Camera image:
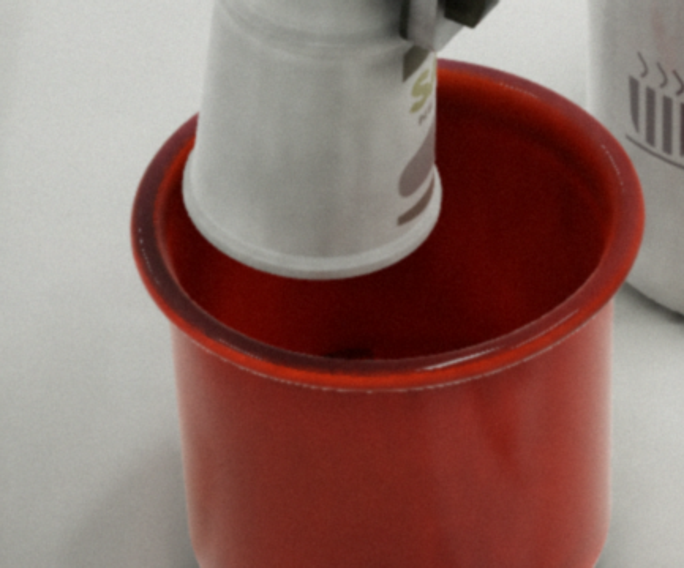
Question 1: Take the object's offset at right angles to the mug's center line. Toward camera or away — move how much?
3.8 mm away from the camera.

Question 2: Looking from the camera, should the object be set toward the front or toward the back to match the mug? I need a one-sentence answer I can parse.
It should be set toward the back.

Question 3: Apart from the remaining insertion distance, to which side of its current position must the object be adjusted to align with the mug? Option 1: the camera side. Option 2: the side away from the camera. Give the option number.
2

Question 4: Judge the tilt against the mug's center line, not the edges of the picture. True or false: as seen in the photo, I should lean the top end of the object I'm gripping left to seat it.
True

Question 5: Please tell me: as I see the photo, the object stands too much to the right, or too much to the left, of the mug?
Too much to the left

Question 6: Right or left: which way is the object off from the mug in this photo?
It's off to the left.

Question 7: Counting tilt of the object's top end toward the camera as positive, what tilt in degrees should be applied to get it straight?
-3°

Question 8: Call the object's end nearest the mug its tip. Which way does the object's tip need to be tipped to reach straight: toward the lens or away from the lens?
Toward the lens, by 3°.
